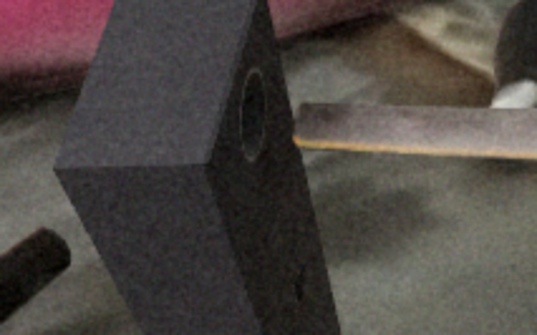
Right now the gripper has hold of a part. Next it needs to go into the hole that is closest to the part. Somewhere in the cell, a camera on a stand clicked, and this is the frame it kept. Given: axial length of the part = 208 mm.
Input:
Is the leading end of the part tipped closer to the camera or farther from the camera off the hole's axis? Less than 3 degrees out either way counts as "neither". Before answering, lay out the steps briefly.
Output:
If it were straight, the part would be seen about 75° from end-on
It's seen about 85° from end-on
Its tail end leans 85 - 75 = 10° farther from the camera, so its leading end points closer to the camera
=> Closer
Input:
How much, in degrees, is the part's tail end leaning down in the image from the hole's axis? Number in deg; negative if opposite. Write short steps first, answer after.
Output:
Leading end at (292, 125)
10 mm back along its center line: (391, 129)
If it were straight, that would be at (391, 120)
The difference has a component of 9.2 px down in the image
At about 10.49 px/mm, that's 9.2 / 10.49 = 0.9 mm
Its tail end leans asin(0.9 / 10) = 5° that way, so its leading end points up in the image
=> 5
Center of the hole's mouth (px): (253, 115)
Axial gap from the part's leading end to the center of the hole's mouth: 3.8 mm
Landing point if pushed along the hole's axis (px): (258, 126)
